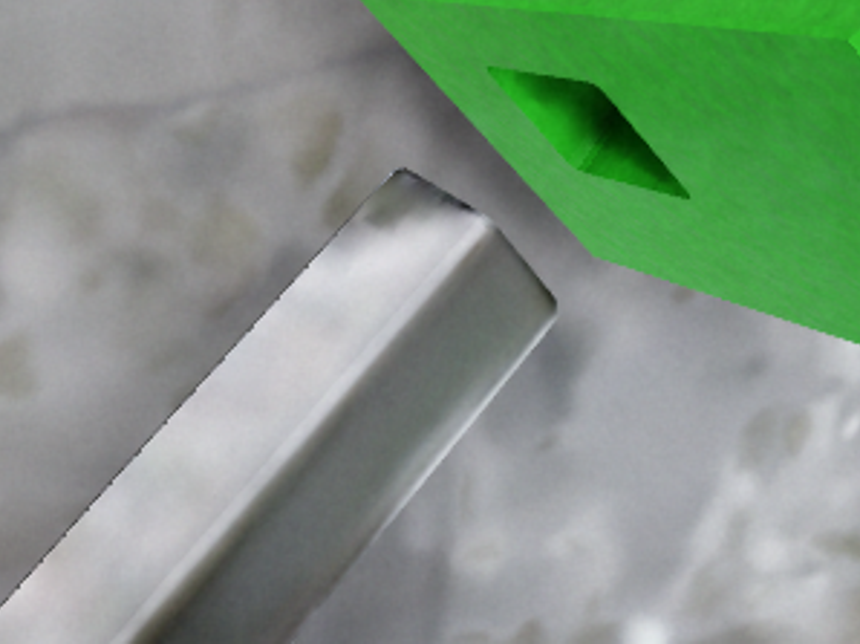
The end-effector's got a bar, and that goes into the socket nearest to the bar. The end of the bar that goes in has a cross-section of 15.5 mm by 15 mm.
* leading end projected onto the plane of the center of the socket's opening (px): (561, 120)
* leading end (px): (481, 233)

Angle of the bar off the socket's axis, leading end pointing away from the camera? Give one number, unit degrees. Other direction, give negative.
-4

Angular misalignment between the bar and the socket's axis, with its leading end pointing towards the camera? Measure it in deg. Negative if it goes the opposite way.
+4

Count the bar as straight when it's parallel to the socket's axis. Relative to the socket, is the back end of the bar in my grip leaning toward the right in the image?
No
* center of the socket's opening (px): (585, 130)
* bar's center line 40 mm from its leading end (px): (174, 587)

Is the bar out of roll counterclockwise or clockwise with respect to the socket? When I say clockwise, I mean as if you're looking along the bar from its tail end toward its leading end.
clockwise

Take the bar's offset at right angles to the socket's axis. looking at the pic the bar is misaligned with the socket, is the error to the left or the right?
to the left

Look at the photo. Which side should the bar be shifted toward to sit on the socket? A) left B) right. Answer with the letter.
B
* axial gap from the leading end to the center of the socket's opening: 13.7 mm
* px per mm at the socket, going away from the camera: 3.5

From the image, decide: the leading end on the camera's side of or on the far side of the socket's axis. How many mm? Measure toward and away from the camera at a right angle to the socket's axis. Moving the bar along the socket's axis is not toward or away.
far side, 1.6 mm
